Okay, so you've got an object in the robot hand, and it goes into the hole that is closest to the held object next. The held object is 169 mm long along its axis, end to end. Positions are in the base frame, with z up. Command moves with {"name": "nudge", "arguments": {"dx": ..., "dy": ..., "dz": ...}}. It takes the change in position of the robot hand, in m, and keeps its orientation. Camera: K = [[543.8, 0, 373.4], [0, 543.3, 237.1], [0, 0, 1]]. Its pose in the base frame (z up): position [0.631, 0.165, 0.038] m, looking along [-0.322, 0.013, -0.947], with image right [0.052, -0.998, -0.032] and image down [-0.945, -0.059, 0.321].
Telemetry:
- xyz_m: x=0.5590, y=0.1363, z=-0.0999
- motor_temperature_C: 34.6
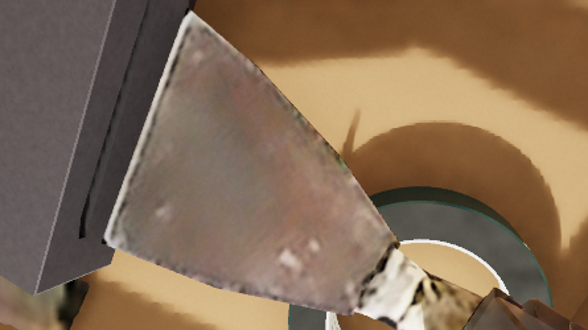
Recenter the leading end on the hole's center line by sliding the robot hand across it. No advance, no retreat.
{"name": "nudge", "arguments": {"dx": 0.0002, "dy": 0.0005, "dz": 0.0020}}
